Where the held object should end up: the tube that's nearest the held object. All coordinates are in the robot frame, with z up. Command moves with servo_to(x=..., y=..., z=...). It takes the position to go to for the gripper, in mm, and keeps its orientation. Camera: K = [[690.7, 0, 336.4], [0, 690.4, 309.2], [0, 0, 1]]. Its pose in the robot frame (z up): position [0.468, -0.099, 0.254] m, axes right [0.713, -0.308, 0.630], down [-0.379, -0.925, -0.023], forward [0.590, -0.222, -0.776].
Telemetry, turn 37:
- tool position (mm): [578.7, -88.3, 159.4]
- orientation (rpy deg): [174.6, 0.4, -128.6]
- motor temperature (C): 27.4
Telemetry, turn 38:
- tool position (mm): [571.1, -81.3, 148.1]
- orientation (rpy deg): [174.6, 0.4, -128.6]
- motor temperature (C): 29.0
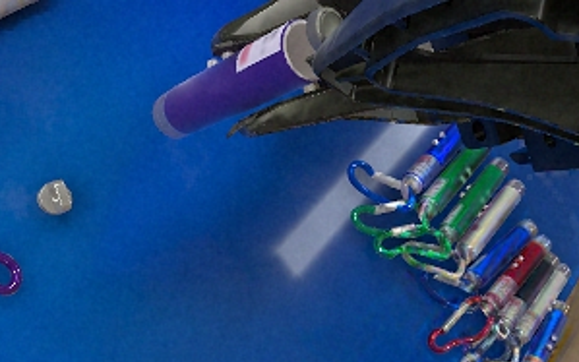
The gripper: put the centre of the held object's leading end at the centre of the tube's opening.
servo_to(x=572.1, y=-82.7, z=141.4)
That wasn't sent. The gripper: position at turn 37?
[578.7, -88.3, 159.4]
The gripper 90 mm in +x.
servo_to(x=661.1, y=-81.3, z=148.1)
